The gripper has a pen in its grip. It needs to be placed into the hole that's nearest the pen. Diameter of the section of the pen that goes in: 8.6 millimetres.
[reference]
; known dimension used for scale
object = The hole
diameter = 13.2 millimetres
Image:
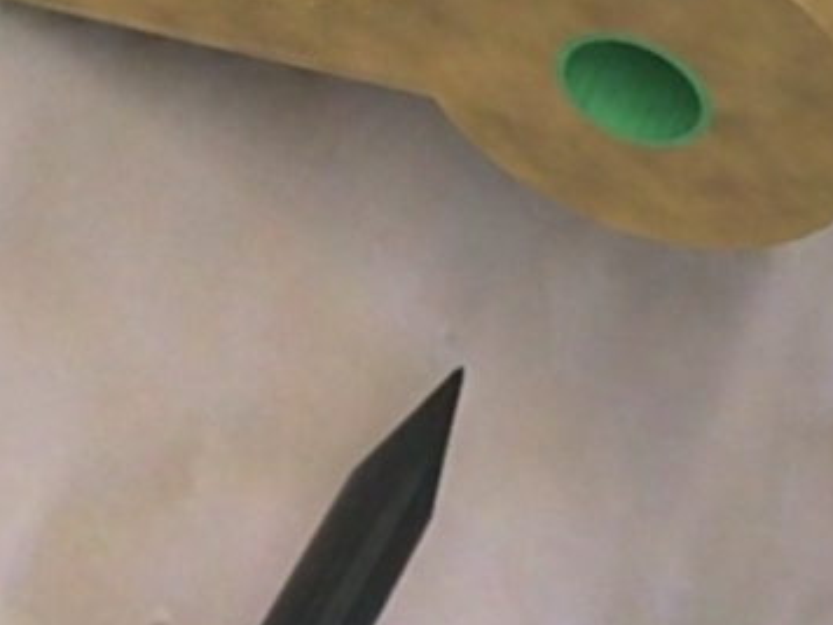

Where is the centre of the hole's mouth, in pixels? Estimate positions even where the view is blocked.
(632, 91)
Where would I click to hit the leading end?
(463, 366)
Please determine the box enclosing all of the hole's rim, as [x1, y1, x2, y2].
[563, 39, 701, 139]
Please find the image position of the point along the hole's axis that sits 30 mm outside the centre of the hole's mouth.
(499, 360)
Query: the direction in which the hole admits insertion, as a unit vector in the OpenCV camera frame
[0.43, -0.86, 0.28]
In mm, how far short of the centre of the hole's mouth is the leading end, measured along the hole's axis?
28.1 mm
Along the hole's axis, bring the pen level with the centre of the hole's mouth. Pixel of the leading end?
(584, 122)
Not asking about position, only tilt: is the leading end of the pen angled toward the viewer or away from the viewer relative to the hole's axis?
away
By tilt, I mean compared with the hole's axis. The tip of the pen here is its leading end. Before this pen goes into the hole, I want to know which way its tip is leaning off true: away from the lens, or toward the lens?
Away from the lens
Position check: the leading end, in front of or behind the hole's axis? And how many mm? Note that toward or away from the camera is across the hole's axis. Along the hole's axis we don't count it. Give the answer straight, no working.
7.7 mm behind
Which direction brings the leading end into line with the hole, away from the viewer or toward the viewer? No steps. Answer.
toward
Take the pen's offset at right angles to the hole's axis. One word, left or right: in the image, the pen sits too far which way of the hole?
left
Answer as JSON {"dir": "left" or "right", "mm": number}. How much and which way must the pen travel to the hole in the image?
{"dir": "right", "mm": 2.7}
